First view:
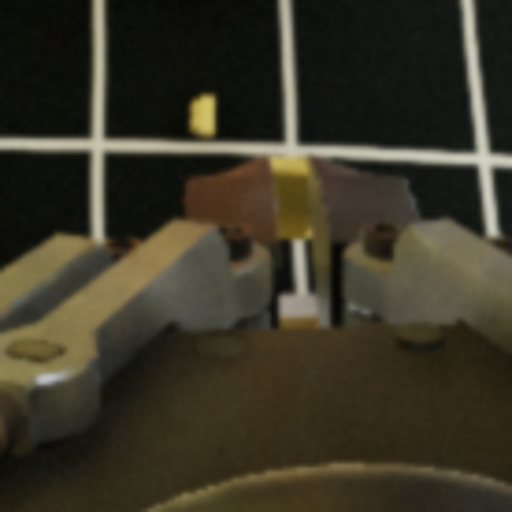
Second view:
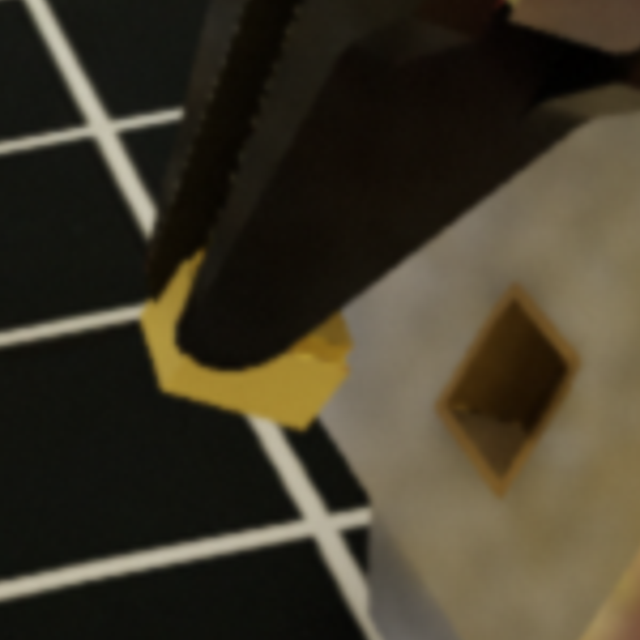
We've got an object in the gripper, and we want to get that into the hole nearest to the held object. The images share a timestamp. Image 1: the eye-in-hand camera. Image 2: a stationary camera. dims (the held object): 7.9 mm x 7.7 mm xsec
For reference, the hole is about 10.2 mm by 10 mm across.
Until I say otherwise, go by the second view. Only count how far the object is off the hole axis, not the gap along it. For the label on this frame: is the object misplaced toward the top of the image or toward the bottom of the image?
Bottom
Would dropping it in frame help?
No
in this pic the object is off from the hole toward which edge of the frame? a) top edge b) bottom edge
b
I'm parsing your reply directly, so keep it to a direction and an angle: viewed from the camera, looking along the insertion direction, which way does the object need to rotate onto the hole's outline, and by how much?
counterclockwise 11.3°
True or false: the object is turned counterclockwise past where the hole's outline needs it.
False
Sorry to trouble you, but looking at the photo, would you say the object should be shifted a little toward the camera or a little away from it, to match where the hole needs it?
away
